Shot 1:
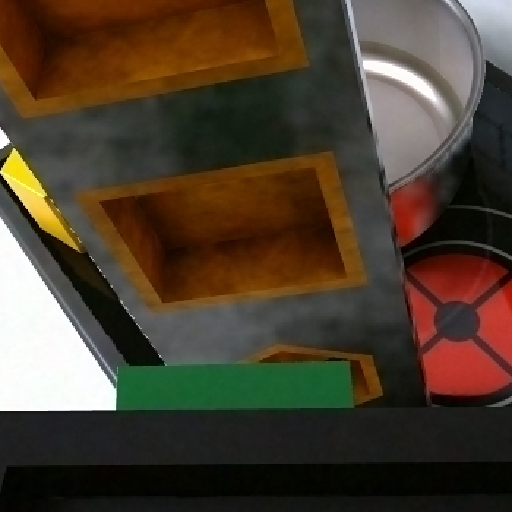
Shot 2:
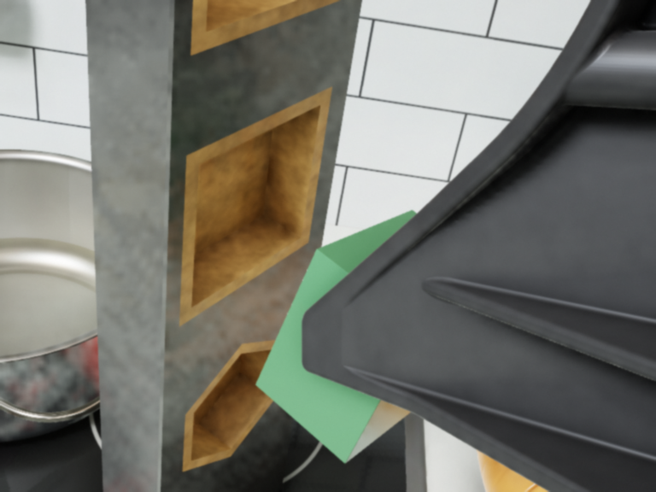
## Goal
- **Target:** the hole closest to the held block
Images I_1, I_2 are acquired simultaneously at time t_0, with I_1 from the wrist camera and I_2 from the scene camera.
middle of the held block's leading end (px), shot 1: (235, 396)
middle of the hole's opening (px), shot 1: (230, 242)
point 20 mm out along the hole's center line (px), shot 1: (232, 338)
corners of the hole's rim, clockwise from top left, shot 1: (98, 201), (314, 166), (348, 278), (162, 303)
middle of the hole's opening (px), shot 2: (256, 205)
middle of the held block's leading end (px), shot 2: (336, 294)
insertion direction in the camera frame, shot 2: [-0.78, -0.46, 0.43]
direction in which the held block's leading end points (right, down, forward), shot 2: [-0.74, -0.57, 0.36]
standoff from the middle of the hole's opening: 26.5 mm
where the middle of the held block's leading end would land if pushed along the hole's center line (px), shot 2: (247, 240)
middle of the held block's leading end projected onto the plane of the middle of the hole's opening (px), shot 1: (232, 267)
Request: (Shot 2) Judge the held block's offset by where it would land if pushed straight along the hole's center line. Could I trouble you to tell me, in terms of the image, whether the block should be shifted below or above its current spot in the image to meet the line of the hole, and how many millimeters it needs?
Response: Above, 7.9 mm
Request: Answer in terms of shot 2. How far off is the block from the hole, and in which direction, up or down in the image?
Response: 7.9 mm down
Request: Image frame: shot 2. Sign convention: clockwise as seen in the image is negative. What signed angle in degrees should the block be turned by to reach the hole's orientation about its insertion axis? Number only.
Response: 12
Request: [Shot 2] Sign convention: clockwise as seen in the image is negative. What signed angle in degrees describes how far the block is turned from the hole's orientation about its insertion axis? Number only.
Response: -12
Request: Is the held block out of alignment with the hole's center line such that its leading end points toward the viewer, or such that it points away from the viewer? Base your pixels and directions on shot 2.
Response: toward
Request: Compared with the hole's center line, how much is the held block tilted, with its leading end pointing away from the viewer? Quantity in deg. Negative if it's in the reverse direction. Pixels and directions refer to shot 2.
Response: -4
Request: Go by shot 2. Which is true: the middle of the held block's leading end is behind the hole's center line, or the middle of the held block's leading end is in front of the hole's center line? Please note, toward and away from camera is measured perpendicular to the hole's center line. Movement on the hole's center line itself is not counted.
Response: behind
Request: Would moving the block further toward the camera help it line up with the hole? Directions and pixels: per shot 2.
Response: Yes
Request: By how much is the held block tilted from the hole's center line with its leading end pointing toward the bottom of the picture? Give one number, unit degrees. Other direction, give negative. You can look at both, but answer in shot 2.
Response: -6
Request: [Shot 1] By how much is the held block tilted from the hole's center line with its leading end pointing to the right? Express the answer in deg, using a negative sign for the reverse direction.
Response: 0
